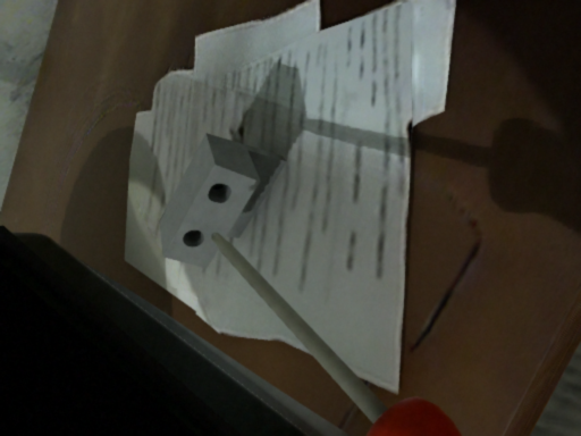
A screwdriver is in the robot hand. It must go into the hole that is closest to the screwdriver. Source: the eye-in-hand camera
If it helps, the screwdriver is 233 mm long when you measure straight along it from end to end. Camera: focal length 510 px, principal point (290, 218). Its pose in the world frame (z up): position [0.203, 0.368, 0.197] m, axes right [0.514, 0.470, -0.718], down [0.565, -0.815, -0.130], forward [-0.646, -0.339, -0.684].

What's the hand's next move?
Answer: Tilt the screwdriver's tail end 16.2° to the left and 6.5° further from the camera, pivoting on its leading end. Move the screwdriver 7.9 mm to the right and 3.6 mm nearer to the camera. Then push it straight in.
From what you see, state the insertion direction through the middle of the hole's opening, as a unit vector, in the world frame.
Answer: [-0.96, 0.08, -0.27]
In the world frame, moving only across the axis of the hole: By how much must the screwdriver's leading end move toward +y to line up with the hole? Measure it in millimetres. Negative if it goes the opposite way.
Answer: 7.6
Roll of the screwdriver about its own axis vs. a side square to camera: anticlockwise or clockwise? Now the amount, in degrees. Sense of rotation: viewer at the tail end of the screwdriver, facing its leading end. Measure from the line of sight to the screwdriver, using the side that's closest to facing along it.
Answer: Can't tell exactly from this view: probably between 10.0° clockwise and 20.0° anticlockwise. A closer look or another angle would help.
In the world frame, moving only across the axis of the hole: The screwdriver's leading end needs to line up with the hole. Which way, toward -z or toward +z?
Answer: -z
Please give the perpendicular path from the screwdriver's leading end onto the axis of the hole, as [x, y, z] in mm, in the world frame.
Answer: [1.7, 7.6, -3.7]
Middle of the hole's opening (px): (219, 193)
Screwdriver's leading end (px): (212, 233)
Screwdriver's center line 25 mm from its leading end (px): (236, 258)
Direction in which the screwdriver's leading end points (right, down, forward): [-0.50, -0.39, 0.77]
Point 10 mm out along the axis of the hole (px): (223, 204)
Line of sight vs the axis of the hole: 33.9°
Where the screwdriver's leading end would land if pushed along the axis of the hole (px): (205, 203)
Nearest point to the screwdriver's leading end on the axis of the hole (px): (228, 223)
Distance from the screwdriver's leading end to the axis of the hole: 8.6 mm
